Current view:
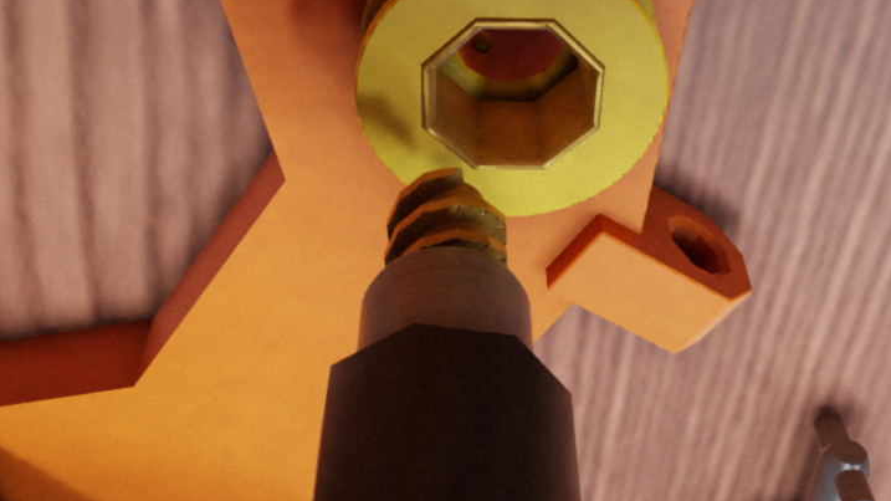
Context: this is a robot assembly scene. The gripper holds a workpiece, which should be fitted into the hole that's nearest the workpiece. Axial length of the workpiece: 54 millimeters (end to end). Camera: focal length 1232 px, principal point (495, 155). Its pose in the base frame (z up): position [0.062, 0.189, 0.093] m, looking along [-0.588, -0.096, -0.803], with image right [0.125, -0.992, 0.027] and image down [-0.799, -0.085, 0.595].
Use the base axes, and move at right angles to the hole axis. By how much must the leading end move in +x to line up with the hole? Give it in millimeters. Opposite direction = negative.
7
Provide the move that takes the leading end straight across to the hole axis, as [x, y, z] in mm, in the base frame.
[7.5, -6.1, 0.0]
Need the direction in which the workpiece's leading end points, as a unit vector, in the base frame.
[0.00, -0.01, -1.00]
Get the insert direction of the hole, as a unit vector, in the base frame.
[0.00, 0.00, -1.00]
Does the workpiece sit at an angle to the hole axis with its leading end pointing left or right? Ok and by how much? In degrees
Right, 0.4 degrees
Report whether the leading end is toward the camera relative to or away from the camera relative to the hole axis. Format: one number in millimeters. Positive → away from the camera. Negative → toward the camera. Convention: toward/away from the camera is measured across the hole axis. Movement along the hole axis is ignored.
7
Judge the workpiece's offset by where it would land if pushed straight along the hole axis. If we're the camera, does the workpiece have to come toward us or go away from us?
toward us
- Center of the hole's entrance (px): (511, 98)
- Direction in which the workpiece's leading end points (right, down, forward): [-0.02, -0.60, 0.80]
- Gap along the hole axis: 10 mm
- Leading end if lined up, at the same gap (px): (515, 155)
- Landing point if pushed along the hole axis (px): (448, 149)
